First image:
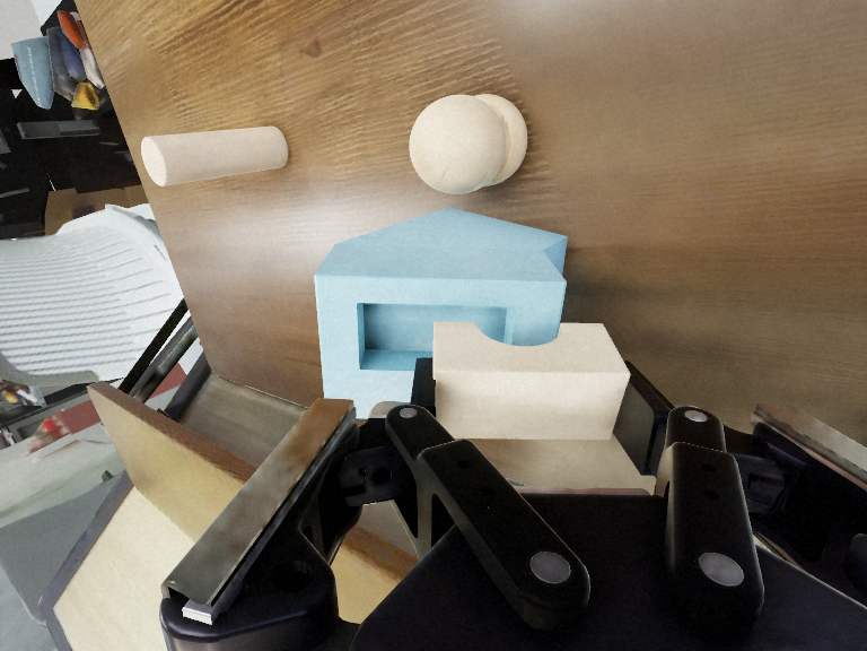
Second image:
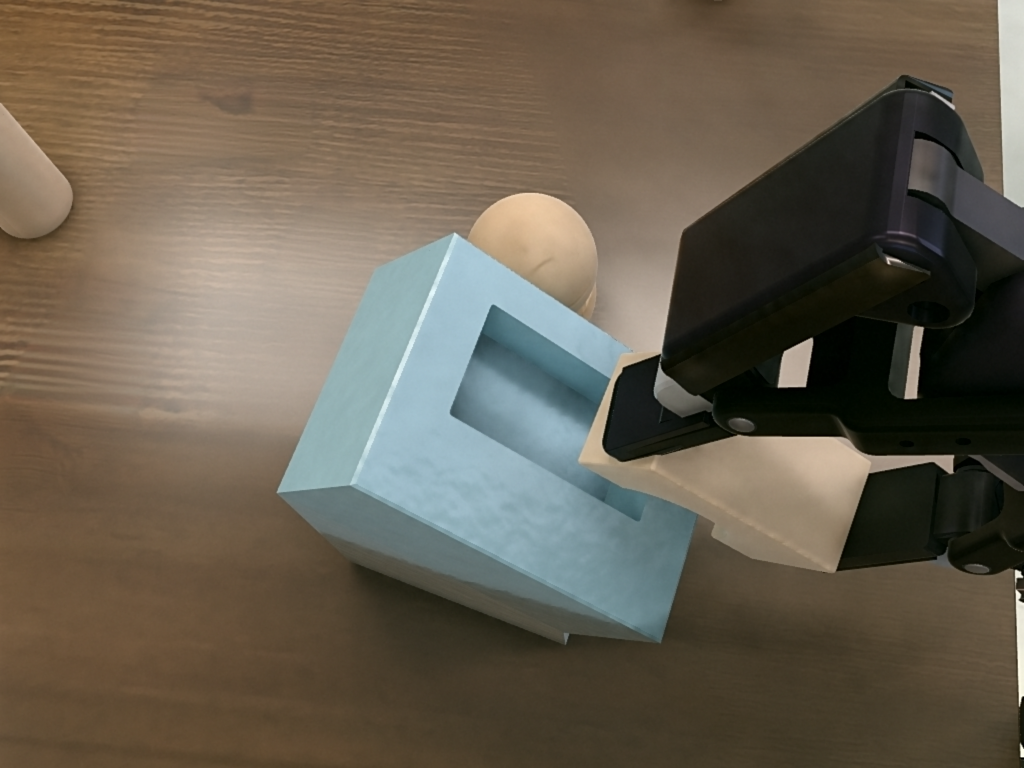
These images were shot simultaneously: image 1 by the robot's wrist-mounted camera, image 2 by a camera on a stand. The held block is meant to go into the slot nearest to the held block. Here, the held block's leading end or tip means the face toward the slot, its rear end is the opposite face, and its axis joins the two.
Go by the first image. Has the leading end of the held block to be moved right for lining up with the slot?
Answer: no
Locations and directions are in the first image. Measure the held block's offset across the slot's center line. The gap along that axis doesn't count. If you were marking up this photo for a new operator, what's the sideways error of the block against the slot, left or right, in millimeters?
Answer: Right, 29 mm
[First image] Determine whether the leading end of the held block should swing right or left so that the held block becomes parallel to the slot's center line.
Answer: left
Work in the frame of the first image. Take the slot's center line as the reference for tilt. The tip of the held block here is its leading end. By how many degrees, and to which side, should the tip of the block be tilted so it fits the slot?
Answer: 2° to the left
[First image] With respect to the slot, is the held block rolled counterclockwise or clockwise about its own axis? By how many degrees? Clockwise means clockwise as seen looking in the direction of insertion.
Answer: 1 deg counterclockwise
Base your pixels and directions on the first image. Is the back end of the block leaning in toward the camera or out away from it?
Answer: away
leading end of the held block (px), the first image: (514,354)
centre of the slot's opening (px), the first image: (435,339)
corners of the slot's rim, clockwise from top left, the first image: (356,302), (515,307), (508,373), (359,369)
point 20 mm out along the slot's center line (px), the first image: (435,365)
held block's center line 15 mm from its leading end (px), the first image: (520,379)
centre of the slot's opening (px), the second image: (568,416)
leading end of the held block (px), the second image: (688,459)
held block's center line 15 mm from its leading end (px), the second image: (728,462)
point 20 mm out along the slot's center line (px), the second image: (619,408)
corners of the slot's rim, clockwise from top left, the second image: (491,302), (672,418), (639,522), (448,414)
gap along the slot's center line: 13 mm
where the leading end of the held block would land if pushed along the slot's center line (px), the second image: (654,462)
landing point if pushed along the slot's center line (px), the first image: (508,338)
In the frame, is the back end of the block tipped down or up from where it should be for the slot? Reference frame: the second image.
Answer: down
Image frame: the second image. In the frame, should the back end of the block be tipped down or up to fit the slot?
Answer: up
